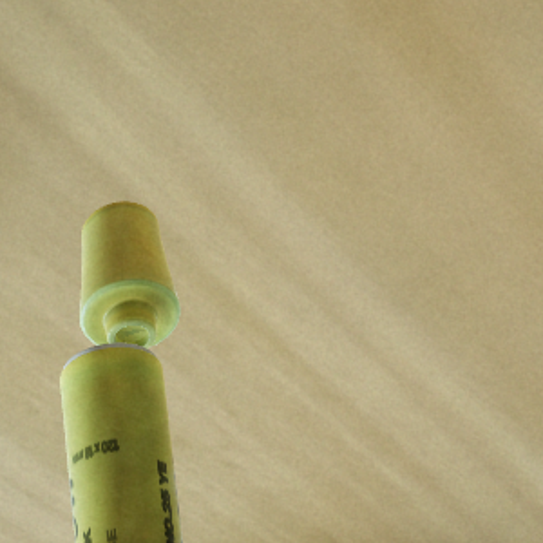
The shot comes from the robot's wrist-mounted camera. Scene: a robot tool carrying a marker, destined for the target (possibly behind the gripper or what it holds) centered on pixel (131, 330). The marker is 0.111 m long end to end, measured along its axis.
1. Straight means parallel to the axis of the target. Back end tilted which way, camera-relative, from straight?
Away from the camera.
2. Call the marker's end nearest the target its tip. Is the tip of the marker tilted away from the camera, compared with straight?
No
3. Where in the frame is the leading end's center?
(110, 368)
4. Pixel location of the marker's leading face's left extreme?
(60, 375)
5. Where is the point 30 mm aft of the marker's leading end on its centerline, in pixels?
(126, 520)
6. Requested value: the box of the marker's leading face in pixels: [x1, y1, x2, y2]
[59, 340, 161, 394]
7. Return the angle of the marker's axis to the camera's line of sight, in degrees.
58.2°
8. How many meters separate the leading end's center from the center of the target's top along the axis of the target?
0.009 m
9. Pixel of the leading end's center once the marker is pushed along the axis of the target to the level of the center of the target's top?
(106, 332)
